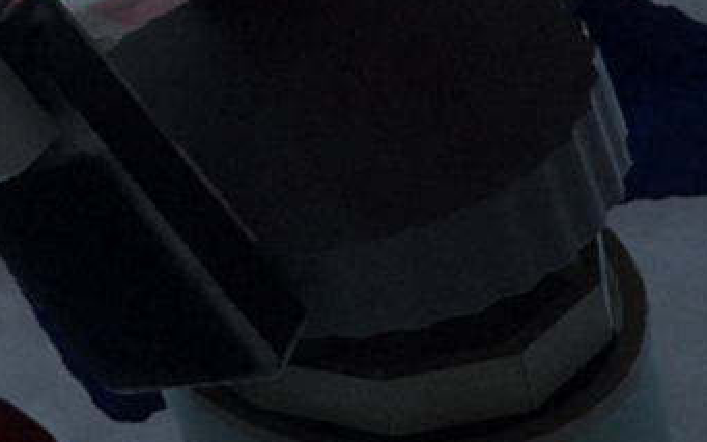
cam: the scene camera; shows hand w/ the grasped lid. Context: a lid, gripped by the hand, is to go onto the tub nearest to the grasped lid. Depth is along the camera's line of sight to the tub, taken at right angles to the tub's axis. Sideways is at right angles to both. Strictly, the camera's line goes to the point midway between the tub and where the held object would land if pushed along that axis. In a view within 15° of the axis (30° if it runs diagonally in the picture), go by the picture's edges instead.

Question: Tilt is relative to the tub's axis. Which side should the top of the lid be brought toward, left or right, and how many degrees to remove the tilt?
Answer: Right, 6°
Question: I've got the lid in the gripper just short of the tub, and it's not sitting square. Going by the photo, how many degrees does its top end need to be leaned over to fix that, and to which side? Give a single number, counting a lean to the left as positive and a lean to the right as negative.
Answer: -6°
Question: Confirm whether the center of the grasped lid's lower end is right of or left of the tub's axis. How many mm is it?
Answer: Left, 0.4 mm
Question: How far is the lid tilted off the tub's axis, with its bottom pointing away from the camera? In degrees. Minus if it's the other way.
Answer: -1
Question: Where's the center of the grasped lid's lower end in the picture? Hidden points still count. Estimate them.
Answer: (312, 159)
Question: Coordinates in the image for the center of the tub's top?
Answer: (334, 216)
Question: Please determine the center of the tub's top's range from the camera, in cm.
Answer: 12.5 cm
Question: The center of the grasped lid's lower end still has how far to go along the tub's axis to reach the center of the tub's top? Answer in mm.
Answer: 7.7 mm
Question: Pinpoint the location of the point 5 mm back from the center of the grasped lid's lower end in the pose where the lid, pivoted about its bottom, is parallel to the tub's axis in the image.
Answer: (302, 121)
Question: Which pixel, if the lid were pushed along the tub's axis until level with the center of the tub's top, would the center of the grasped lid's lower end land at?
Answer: (328, 213)
